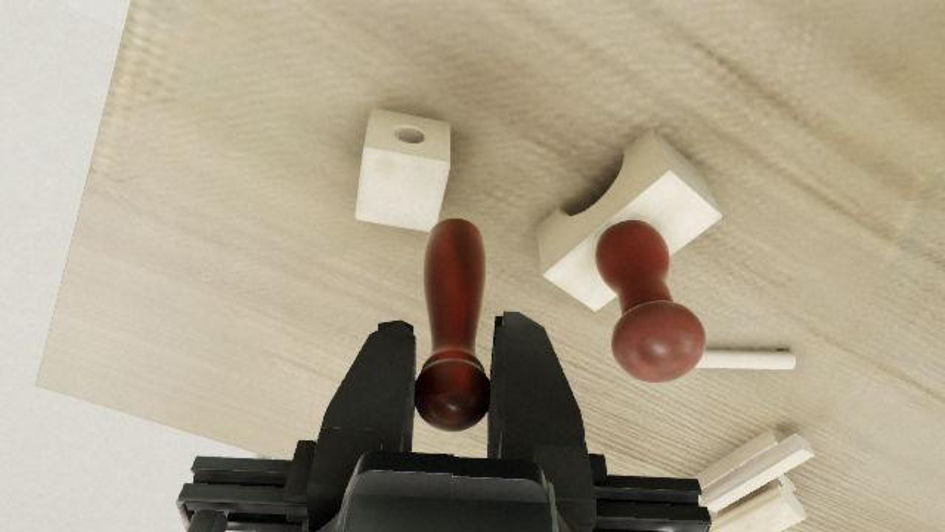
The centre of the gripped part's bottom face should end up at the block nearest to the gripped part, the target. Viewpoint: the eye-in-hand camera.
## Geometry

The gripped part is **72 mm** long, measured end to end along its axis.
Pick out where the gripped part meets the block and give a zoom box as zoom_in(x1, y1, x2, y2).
zoom_in(220, 50, 630, 460)
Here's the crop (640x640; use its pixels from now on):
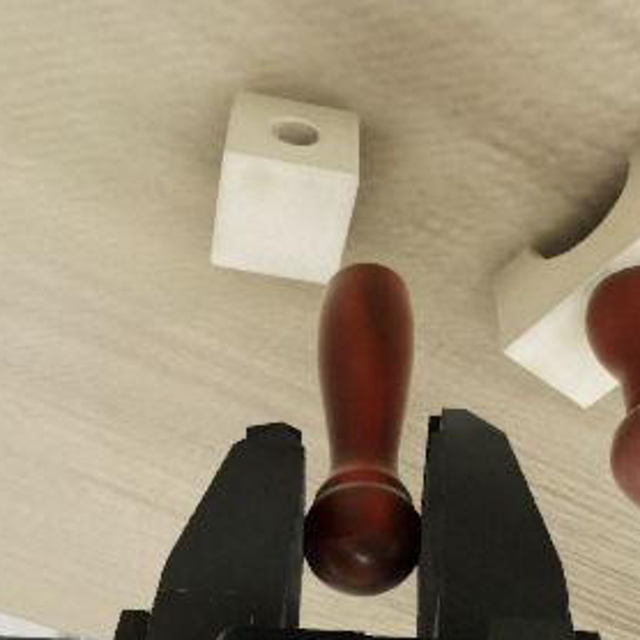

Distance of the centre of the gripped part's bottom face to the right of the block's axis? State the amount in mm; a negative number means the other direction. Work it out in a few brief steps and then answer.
Leading end at [366, 297], block at [282, 224]
Gap along the axis ≈ 19.8 mm
Pushed straight on, it lands at [368, 241]
Its miss has a component of 87.2 px to the right
Scale that way ≈ 4.61 px/mm
Offset = 87.2 / 4.61 = 18.9 mm
Answer: 18.9

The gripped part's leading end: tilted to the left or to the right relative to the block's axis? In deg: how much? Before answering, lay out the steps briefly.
Leading end at [366, 297]
50 mm back along its center line: [363, 474]
If it were straight, that would be at [361, 483]
The difference has a component of 0.8 px to the right
At about 6.07 px/mm, that's 0.8 / 6.07 = 0.1 mm
Its rear end leans asin(0.1 / 50) = 0° that way
Answer: 0 degrees

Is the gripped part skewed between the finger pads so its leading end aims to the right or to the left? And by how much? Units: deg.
1 degree left

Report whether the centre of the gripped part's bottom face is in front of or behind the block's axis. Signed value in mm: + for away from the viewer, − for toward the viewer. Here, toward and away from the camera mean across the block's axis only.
2.3

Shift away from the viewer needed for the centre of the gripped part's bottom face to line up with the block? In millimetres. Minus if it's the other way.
-2.3

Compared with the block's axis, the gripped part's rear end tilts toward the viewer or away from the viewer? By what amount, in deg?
3 degrees toward

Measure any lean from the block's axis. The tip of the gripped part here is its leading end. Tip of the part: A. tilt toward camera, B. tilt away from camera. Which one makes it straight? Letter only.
A
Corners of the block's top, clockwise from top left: [223, 153], [359, 179], [334, 288], [209, 267]
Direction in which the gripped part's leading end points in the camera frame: [-0.01, -0.61, 0.79]
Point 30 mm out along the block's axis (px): [269, 311]
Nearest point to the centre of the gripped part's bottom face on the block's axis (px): [274, 279]
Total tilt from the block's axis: 3 degrees
